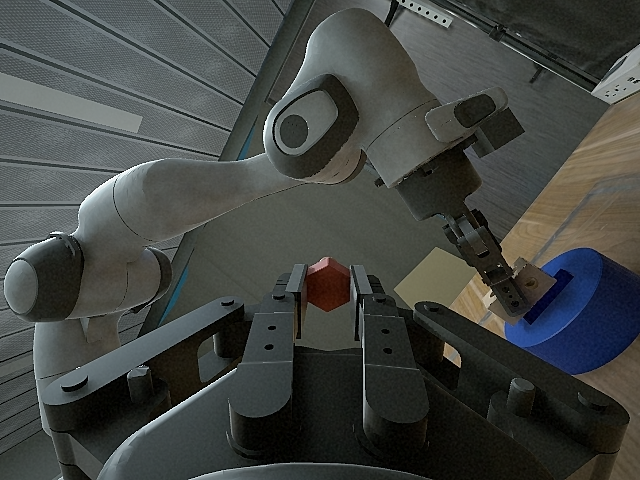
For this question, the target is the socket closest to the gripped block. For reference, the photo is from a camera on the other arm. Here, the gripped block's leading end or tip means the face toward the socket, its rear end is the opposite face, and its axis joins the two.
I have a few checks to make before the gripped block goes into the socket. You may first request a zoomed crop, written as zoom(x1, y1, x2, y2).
zoom(460, 240, 590, 370)
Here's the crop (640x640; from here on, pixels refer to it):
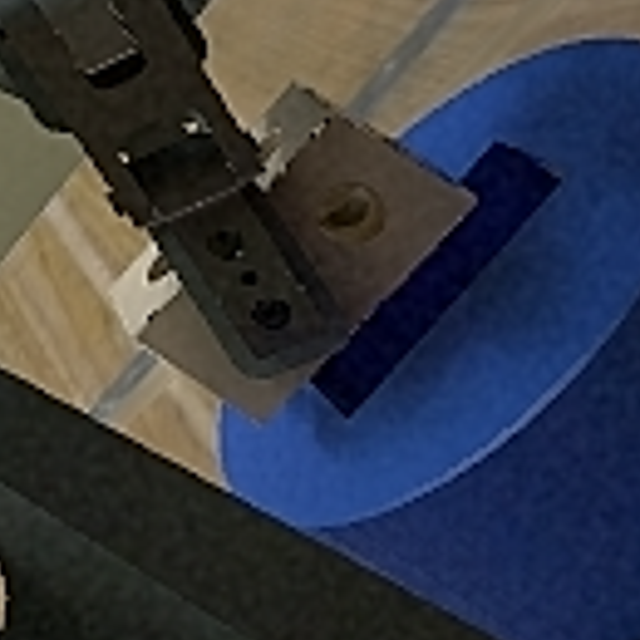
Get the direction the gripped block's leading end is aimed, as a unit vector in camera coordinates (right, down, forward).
[0.81, 0.56, -0.20]
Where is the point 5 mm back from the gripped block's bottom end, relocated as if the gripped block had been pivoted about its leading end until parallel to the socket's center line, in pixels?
(323, 277)
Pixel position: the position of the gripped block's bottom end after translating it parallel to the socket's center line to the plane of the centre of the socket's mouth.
(400, 325)
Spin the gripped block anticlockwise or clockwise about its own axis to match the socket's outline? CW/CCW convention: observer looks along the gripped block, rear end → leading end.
anticlockwise
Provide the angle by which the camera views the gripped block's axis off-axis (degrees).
67
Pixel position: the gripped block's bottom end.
(346, 292)
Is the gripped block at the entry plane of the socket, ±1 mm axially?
no
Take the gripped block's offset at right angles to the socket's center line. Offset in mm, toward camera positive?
6.1 mm
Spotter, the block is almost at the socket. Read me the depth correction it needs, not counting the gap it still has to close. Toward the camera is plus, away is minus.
-6.1 mm
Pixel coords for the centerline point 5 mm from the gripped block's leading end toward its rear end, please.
(323, 277)
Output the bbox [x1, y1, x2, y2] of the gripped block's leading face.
[230, 159, 481, 428]
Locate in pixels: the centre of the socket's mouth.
(423, 276)
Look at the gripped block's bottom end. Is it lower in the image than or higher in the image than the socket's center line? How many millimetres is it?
11.0 mm lower
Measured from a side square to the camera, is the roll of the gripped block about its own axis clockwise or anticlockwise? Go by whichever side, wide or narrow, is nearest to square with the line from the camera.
clockwise
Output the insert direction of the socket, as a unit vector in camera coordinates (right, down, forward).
[0.81, 0.56, -0.20]
